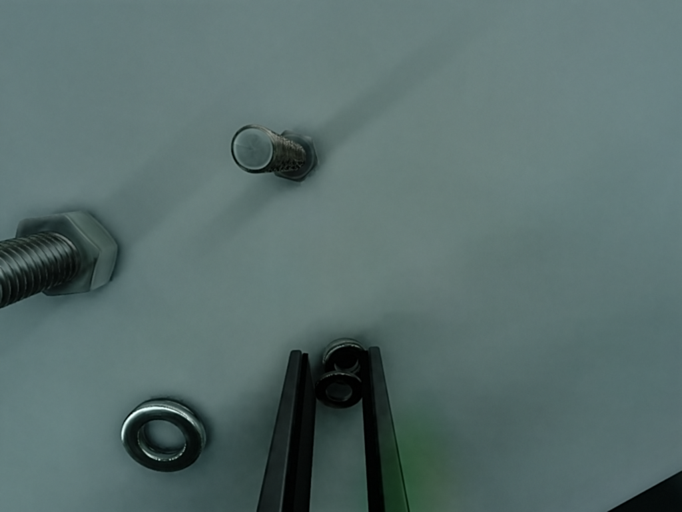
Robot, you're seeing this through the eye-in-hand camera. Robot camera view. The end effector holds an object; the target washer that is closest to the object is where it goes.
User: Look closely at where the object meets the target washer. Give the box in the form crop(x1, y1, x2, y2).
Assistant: crop(270, 310, 400, 440)
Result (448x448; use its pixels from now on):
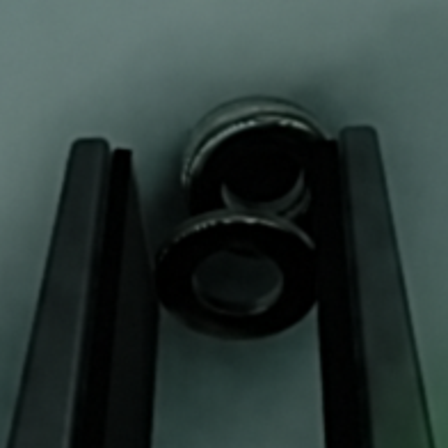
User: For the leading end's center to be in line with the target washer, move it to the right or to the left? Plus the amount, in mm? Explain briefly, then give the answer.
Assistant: Leading end at (238, 269), target washer at (265, 190)
Gap along the axis ≈ 5.1 mm
Pushed straight on, it lands at (238, 242)
Its miss has a component of 26.5 px to the left
Scale that way ≈ 8.23 px/mm
Offset = 26.5 / 8.23 = 3.2 mm
So: right, 3.2 mm
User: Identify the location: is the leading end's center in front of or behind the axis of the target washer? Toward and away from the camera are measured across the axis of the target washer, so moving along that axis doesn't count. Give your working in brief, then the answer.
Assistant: Leading end at (238, 269), target washer at (265, 190)
Gap along the axis ≈ 5.1 mm
Pushed straight on, it lands at (238, 242)
Its miss has a component of 51.6 px away from the viewer
Scale that way ≈ 7.27 px/mm
Offset = 51.6 / 7.27 = 7.1 mm
So: behind
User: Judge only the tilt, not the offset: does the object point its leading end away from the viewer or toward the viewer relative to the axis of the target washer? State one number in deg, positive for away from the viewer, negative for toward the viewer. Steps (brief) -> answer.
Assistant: If it were straight, the object would be seen about 36° from end-on
It's seen about 48° from end-on
Its rear end leans 48 - 36 = 12° away from the viewer, so its leading end points toward the viewer
So: -12
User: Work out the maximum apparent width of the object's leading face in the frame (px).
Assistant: 166 px
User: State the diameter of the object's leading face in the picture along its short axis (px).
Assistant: 121 px
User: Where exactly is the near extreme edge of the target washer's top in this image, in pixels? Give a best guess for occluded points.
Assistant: (265, 116)
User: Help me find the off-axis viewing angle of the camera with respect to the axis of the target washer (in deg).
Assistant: 33°
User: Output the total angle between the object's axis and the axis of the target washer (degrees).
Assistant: 11°
